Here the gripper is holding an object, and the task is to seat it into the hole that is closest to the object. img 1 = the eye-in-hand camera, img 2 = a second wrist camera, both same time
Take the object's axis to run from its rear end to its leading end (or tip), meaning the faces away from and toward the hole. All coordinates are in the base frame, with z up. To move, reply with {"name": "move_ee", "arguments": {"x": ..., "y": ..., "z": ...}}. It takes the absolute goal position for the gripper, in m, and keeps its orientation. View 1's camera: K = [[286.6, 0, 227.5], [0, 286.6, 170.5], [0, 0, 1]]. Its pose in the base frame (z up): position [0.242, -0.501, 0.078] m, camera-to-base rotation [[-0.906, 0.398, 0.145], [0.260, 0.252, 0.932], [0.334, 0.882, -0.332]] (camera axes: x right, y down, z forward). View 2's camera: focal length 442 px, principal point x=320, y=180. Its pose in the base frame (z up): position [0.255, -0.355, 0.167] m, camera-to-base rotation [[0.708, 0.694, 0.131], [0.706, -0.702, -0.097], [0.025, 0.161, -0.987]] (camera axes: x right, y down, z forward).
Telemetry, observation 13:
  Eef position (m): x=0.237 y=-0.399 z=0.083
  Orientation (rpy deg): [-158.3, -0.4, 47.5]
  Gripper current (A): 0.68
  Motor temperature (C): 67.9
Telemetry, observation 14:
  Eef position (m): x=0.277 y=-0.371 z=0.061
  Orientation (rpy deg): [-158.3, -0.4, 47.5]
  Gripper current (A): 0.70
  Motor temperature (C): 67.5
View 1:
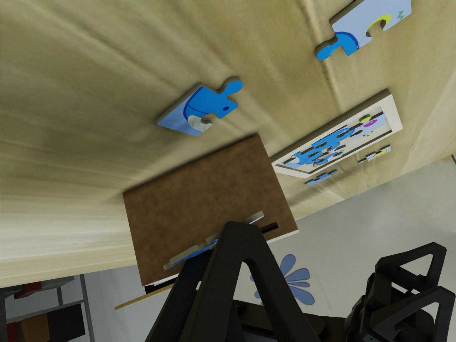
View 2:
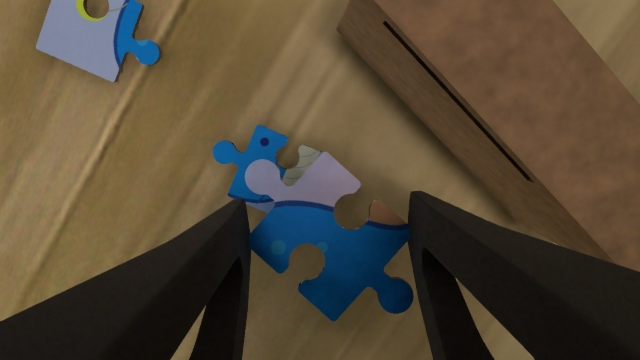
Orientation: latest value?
[-158.3, -0.4, 47.5]
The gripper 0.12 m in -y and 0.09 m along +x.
{"name": "move_ee", "arguments": {"x": 0.367, "y": -0.491, "z": 0.061}}
